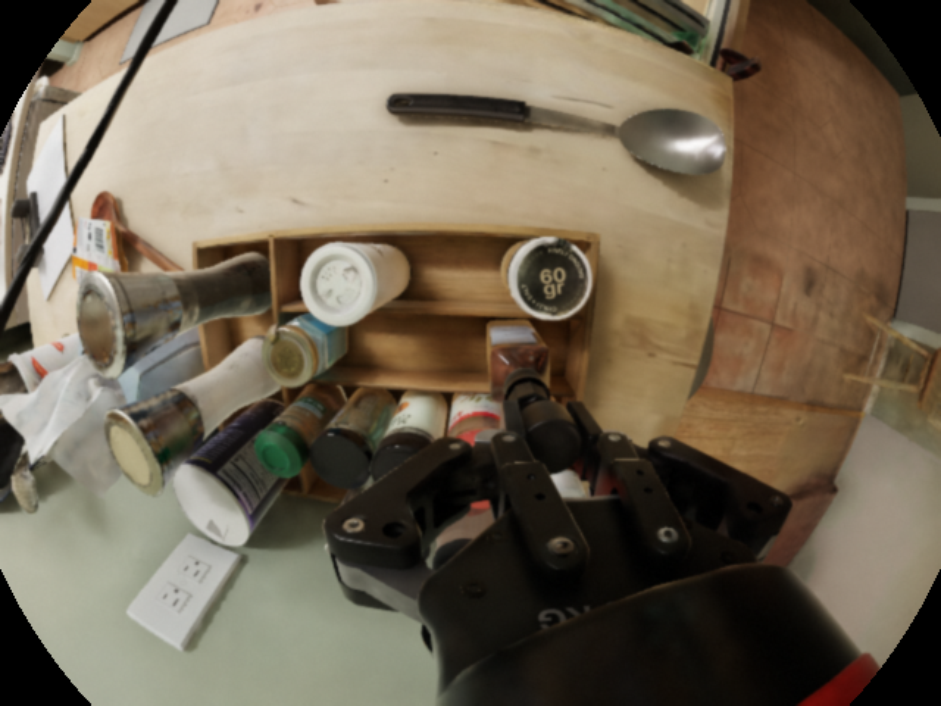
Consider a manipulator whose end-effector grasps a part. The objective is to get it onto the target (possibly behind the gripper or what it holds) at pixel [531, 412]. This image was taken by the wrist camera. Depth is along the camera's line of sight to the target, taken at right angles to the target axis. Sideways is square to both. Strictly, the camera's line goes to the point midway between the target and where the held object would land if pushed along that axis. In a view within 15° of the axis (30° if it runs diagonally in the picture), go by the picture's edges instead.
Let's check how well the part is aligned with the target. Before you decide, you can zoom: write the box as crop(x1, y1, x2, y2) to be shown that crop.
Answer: crop(460, 350, 610, 500)
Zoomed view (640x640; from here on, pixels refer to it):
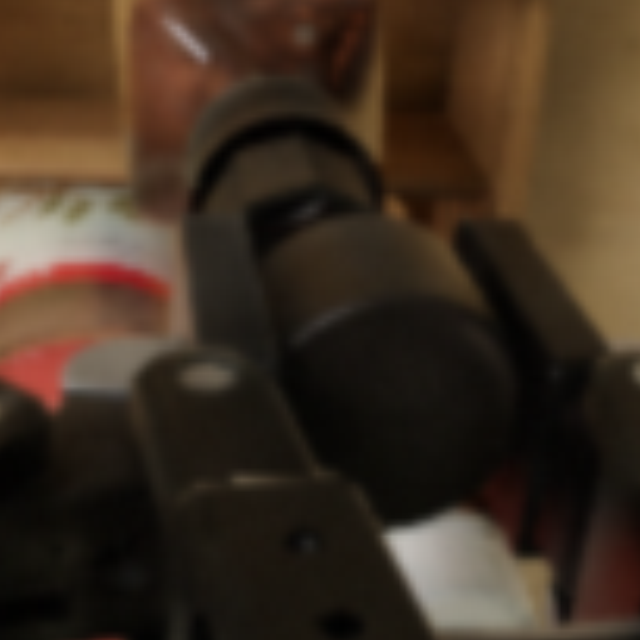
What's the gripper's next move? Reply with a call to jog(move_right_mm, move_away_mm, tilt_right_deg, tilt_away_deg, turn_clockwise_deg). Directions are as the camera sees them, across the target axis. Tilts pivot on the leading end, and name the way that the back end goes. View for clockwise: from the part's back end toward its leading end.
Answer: jog(-3.5, 2.2, 0, 0, 0)
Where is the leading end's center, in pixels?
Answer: (355, 324)
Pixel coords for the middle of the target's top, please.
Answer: (302, 265)
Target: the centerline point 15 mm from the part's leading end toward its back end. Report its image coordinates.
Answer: (380, 395)
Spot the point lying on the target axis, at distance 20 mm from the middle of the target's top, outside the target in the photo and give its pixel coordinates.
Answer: (327, 345)
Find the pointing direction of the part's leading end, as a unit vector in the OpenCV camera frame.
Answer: [0.02, -0.27, 0.96]
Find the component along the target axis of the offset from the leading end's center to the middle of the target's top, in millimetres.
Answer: 21
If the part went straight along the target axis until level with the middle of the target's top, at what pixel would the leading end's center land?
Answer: (325, 240)
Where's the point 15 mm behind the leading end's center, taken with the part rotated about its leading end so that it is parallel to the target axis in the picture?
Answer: (380, 396)
